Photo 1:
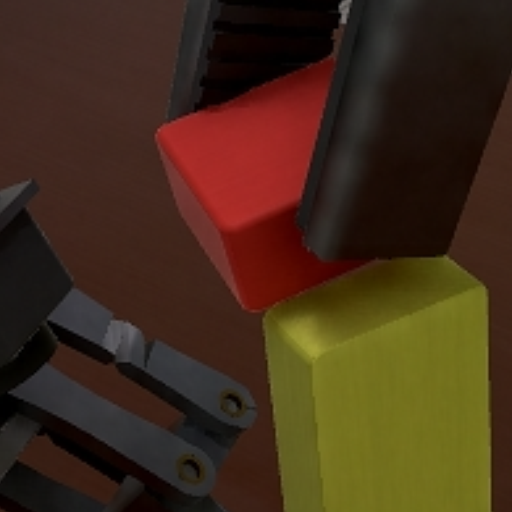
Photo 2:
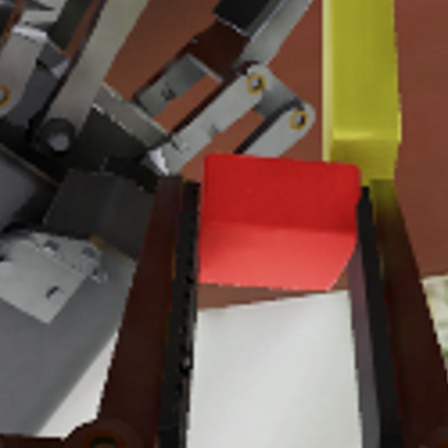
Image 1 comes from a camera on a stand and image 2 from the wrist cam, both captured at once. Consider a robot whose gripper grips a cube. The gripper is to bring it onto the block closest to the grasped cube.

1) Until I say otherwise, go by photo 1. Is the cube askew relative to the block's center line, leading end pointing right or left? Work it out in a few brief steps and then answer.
Leading end at (306, 221)
10 mm back along its center line: (291, 165)
If it were straight, that would be at (301, 161)
The difference has a component of 9.8 px left
At about 7.2 px/mm, that's 9.8 / 7.2 = 1.4 mm
Its tail end leans asin(1.4 / 10) = 8° that way, so its leading end points right
Answer: Right

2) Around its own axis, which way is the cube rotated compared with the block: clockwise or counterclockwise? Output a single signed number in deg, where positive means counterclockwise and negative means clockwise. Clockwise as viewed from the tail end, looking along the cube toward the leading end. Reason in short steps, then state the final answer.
Across its leading end, its midline runs from (210, 263) to (398, 181)
Matched to the block, that would run from (216, 269) to (391, 175)
So it's rolled about 8° clockwise
Answer: -8

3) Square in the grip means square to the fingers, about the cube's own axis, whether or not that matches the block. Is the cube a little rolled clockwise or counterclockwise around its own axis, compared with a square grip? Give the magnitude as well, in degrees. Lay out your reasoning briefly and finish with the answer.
Across its leading end, its midline runs from (210, 263) to (398, 181)
Square in the fingers, that would run from (216, 269) to (391, 175)
So it's rolled about 7° clockwise
Answer: Clockwise, 7 degrees

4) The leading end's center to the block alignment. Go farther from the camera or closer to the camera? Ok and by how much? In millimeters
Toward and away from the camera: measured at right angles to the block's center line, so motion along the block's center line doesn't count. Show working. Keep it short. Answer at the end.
Photo 1: leading end at (306, 221), block at (375, 294)
Photo 2: leading end at (272, 189), block at (359, 178)
Let g be the gap along the axis, d the offset away from photo 1's camera, and s the offset to the right in photo 1
s ≈ -8.9 mm
In photo 1 it looks 10.9 mm out along the axis: 0.82 g + 0.58 d + 0.01 s = 10.9
In photo 2 it looks 1.6 mm out along the axis: 0.81 g - 0.34 d - 0.47 s = 1.6
Solving: g = 3.0 mm, d = 14.7 mm
Answer: Closer, 14.7 mm

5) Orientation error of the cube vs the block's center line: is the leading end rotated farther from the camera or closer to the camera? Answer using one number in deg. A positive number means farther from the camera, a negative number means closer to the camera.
5

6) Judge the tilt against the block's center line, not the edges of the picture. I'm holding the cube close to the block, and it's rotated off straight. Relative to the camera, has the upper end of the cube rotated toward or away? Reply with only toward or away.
toward
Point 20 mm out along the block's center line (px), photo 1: (368, 167)
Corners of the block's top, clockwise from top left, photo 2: (331, 134), (402, 136), (385, 218), (321, 216)
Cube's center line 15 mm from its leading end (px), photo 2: (271, 260)
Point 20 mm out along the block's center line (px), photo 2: (362, 265)
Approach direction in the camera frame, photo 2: [0.03, -0.76, 0.64]
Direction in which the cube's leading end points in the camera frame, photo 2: [0.02, -0.86, 0.51]
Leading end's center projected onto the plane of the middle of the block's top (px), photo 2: (272, 177)
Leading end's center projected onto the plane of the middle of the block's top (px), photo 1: (307, 239)
